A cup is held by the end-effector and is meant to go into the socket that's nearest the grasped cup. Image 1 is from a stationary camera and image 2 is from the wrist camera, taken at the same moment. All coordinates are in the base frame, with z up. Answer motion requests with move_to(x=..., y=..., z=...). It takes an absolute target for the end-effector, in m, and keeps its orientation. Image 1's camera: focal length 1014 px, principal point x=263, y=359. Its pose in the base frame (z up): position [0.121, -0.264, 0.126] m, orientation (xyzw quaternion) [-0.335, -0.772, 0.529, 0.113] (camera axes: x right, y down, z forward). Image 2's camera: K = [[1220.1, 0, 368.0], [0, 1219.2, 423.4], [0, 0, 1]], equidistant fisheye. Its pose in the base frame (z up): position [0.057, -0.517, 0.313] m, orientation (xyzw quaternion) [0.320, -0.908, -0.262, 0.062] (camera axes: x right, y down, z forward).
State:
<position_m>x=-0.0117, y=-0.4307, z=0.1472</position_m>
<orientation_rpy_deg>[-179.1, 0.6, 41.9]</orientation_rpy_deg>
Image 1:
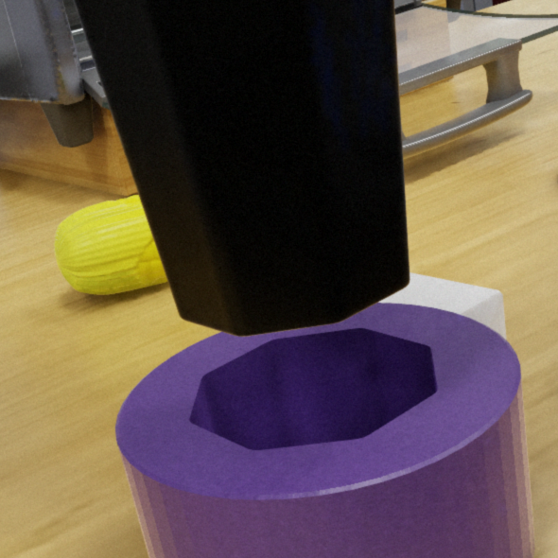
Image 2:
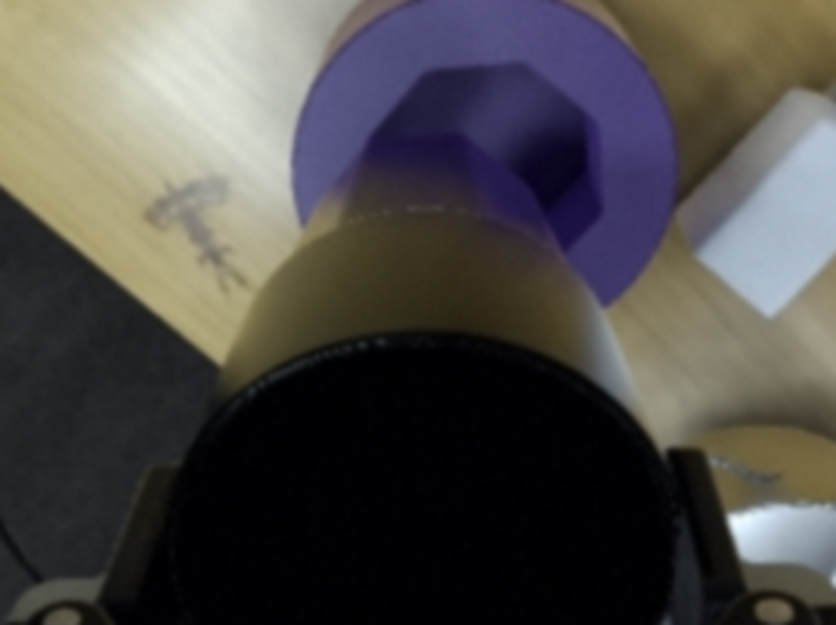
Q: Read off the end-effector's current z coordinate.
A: 0.1472

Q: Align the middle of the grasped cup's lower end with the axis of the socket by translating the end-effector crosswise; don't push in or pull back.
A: move_to(x=-0.0211, y=-0.4428, z=0.1472)

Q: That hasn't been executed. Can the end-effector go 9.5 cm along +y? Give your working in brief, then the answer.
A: Now at x=-0.0117, y=-0.4307, z=0.1472
Move by x=0.0000, y=0.0950, z=0.0000
x: -0.0117 + 0.0000 = -0.0117
y: -0.4307 + 0.0950 = -0.3357
z: 0.1472 + 0.0000 = 0.1472
Final answer: move_to(x=-0.0117, y=-0.3357, z=0.1472)
